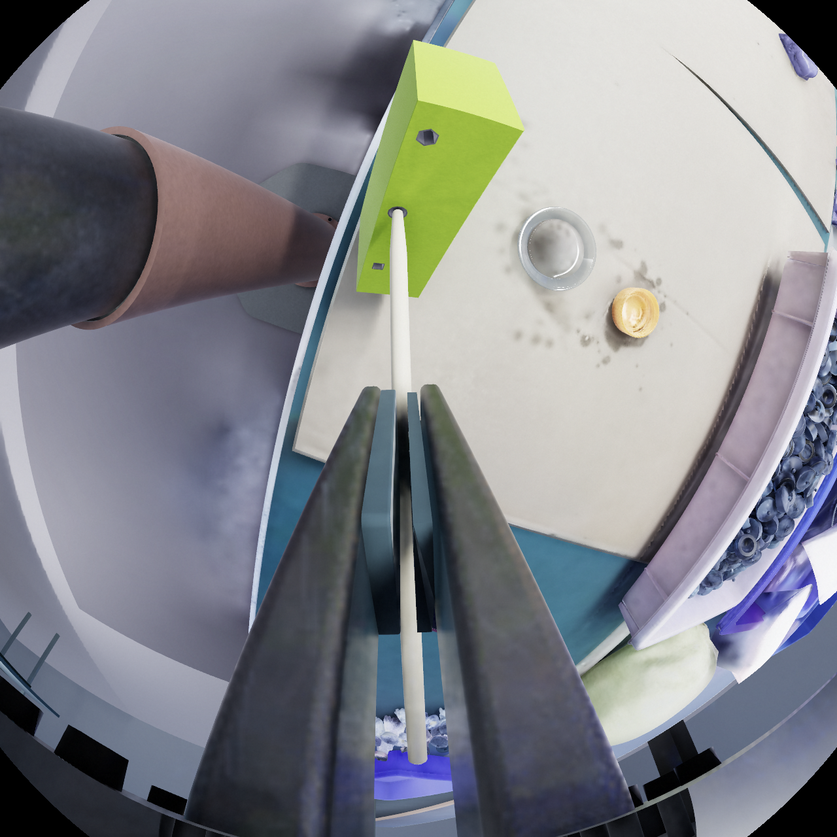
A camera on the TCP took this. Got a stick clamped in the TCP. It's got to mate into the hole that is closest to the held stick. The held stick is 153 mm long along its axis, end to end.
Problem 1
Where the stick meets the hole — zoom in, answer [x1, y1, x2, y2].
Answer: [350, 170, 450, 270]
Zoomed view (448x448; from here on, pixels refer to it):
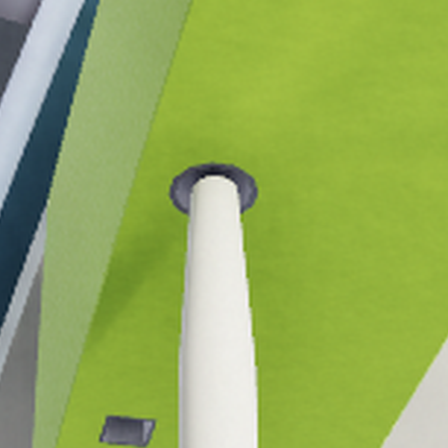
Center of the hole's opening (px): (213, 192)
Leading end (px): (214, 189)
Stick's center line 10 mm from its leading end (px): (215, 282)
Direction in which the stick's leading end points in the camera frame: [-0.04, -0.96, 0.29]
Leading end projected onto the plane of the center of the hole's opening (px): (214, 155)
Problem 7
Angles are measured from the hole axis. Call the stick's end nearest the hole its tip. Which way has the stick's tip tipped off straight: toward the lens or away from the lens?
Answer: Away from the lens, by 5°.
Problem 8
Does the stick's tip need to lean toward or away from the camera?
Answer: It needs to lean toward the camera.
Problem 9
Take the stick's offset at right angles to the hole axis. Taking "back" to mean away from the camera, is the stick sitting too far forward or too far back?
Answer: too far forward
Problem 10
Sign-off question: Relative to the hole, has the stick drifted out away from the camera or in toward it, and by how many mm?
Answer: In toward the camera, 4.1 mm
